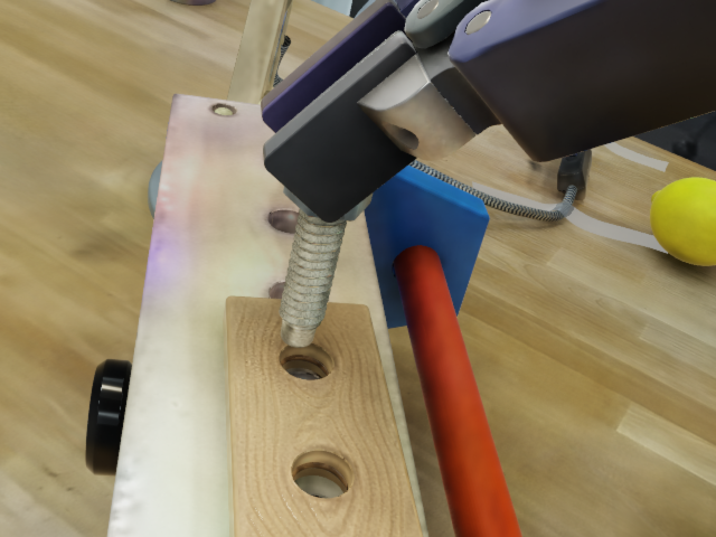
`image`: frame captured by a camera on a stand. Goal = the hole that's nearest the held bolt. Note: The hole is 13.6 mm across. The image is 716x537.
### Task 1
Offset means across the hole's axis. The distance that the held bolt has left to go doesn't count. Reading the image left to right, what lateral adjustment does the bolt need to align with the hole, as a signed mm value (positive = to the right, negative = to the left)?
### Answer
+4 mm

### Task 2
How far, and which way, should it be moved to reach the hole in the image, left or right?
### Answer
4 mm right

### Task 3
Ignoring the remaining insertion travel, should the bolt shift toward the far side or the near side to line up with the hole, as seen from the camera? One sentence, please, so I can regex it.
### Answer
It should shift toward the near side.

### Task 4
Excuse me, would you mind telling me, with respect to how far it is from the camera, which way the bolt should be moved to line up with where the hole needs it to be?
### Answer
Nearer the camera

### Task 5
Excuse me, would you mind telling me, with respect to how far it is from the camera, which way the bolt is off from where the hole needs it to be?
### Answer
Too far from the camera
